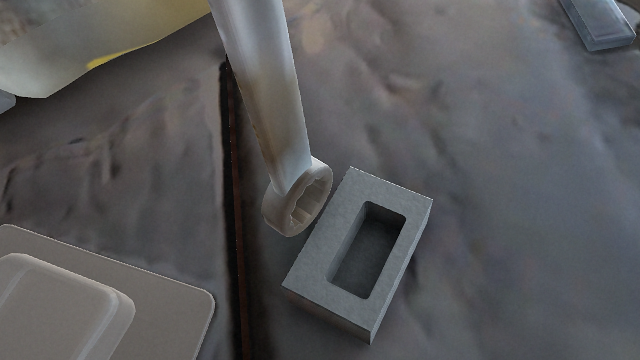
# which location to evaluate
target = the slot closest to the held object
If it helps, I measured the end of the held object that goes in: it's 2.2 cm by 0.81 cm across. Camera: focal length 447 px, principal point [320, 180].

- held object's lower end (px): [302, 214]
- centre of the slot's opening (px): [366, 247]
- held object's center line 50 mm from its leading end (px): [269, 102]
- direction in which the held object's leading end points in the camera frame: [0.10, 0.51, 0.85]
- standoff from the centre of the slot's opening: 2 mm
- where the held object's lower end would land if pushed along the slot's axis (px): [303, 217]
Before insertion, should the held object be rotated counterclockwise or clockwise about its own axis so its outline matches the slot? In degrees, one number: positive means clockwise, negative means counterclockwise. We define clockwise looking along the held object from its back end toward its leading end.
-9
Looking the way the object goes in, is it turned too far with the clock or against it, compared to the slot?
With it
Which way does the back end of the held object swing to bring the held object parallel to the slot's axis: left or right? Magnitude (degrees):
0°
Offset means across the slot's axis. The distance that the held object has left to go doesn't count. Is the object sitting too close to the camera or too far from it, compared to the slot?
Too far
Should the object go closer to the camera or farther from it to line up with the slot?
Closer
